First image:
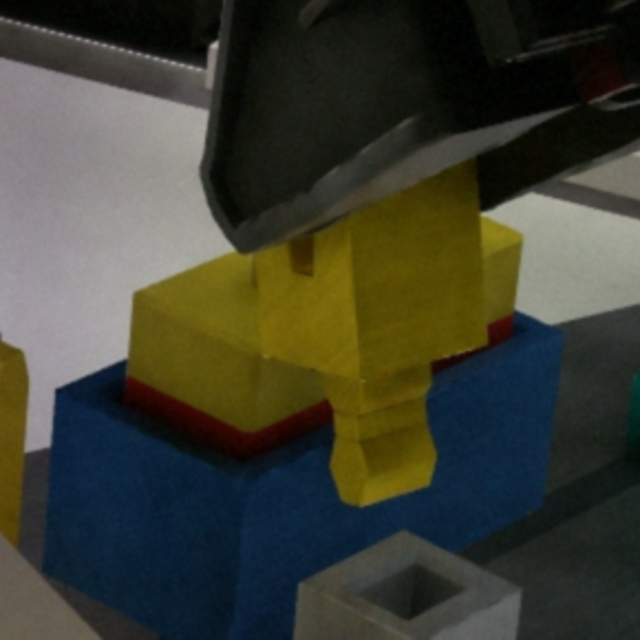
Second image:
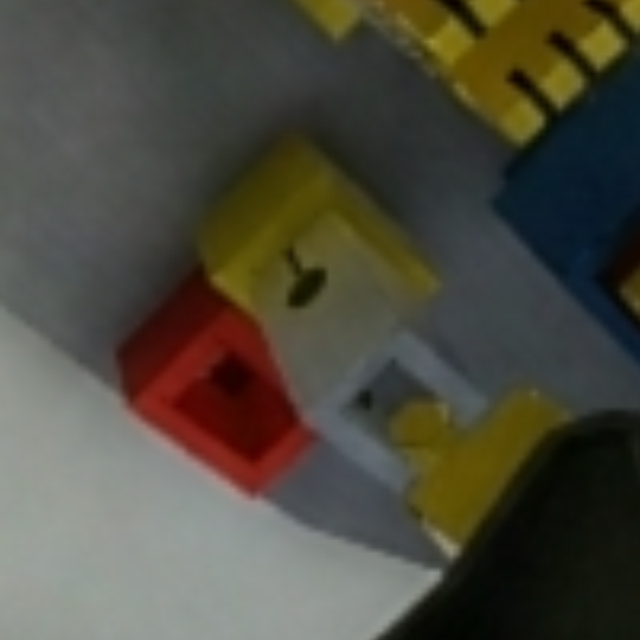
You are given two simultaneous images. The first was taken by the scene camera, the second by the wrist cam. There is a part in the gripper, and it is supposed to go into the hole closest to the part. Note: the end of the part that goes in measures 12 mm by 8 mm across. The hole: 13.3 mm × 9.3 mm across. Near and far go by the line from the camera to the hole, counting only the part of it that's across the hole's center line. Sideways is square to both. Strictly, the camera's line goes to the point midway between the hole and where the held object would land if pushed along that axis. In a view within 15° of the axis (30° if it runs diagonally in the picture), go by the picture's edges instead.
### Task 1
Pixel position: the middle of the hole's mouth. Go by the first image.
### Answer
[411, 584]
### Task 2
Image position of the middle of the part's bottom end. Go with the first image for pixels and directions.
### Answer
[385, 494]
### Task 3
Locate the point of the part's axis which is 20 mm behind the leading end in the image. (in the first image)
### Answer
[375, 347]
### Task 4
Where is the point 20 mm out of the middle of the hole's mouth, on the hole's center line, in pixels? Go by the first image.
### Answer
[426, 452]
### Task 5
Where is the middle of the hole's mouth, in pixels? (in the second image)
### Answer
[399, 412]
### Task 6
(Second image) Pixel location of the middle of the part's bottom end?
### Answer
[422, 437]
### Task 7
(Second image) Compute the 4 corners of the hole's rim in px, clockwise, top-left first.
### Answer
[342, 410], [393, 362], [454, 414], [405, 460]
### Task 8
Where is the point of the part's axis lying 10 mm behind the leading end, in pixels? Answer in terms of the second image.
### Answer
[461, 466]
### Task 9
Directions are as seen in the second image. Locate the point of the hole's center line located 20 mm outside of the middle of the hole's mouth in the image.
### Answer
[443, 488]
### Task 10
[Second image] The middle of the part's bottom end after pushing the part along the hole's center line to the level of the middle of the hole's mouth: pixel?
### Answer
[391, 385]
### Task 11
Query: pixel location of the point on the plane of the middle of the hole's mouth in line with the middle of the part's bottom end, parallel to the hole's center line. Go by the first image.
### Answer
[375, 589]
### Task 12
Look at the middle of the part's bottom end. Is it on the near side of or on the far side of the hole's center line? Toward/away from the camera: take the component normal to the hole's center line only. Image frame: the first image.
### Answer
Near side
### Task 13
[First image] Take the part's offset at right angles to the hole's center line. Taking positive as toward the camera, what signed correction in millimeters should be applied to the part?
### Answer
-2.2 mm
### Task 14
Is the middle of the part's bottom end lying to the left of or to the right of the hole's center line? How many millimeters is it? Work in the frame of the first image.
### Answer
4.7 mm left
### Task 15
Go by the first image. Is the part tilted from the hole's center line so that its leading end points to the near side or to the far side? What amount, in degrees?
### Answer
11 degrees to the near side
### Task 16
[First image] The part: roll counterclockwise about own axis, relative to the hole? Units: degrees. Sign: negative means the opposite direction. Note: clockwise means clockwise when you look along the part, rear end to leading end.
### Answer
-11
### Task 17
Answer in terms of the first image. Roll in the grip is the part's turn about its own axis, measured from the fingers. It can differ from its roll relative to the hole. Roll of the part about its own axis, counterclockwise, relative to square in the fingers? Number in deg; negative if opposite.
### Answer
0
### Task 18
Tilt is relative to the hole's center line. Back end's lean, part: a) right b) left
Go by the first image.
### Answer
b
